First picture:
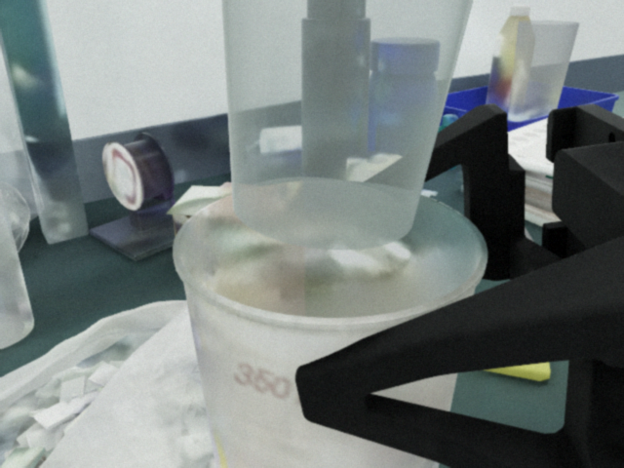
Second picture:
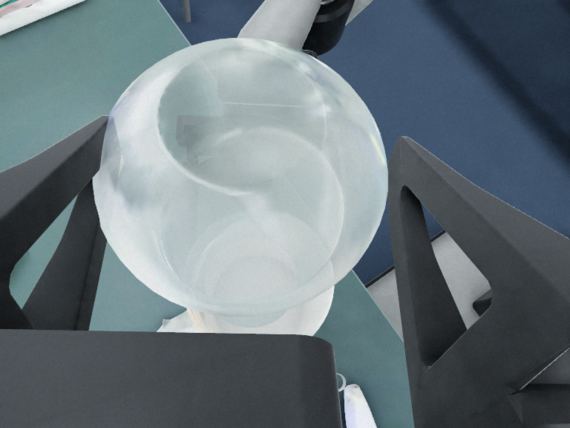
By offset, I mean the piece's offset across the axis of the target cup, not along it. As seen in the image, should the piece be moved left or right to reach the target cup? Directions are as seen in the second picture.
Right
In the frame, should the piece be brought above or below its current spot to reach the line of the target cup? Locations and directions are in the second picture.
Above
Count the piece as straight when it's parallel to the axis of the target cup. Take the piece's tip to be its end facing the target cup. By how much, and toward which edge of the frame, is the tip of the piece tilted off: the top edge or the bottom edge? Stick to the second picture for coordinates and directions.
5° toward the bottom edge
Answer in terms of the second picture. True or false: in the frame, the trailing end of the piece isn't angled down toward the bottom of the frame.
True
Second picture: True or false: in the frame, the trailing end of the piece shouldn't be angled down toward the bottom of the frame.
False
